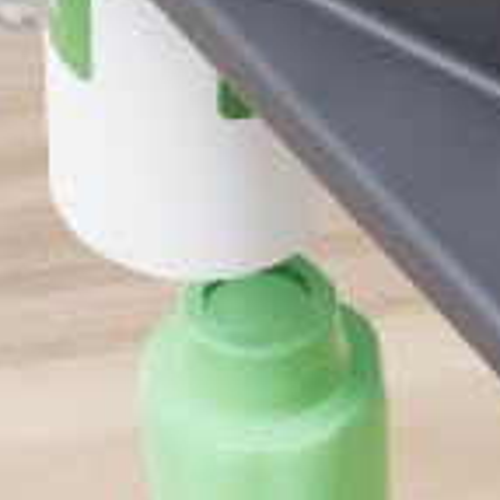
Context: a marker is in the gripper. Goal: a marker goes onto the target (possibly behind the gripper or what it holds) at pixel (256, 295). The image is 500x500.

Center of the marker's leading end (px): (194, 183)
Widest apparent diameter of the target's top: 163 px
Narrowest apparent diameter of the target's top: 113 px
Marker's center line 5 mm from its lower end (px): (196, 125)
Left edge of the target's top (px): (174, 302)
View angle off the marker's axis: 44 degrees
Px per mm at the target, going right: 15.3
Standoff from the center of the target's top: 13.7 mm
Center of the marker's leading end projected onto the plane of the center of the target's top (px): (210, 336)
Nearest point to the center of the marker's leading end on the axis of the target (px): (244, 142)
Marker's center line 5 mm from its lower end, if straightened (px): (188, 122)
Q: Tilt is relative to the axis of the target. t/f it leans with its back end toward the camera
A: true
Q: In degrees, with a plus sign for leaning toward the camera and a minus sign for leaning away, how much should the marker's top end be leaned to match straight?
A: -4°
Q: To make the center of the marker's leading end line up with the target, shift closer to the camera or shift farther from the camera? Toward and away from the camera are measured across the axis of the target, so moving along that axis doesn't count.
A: Farther
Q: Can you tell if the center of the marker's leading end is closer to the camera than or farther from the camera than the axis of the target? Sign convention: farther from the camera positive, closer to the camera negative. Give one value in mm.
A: -3.4
